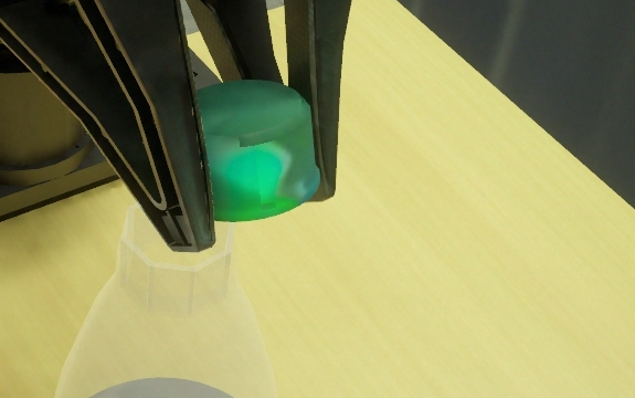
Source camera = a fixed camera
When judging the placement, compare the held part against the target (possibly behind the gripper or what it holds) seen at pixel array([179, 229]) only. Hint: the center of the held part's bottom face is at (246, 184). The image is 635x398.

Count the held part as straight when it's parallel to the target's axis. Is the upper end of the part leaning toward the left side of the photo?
Yes

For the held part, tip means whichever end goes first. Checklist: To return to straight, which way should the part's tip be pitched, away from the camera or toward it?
The tip should be pitched 14.8° away from the camera.

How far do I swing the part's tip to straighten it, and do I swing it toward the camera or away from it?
14.8°, away from the camera

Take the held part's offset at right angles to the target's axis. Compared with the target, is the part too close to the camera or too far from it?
Too far

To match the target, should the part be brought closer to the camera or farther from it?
Closer

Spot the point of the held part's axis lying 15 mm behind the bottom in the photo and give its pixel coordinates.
(238, 122)

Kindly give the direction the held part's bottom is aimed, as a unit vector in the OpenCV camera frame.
[0.07, 0.87, 0.49]

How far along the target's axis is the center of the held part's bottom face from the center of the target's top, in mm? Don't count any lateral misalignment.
5.8 mm

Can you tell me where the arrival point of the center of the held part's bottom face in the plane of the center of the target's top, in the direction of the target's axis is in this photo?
(244, 203)
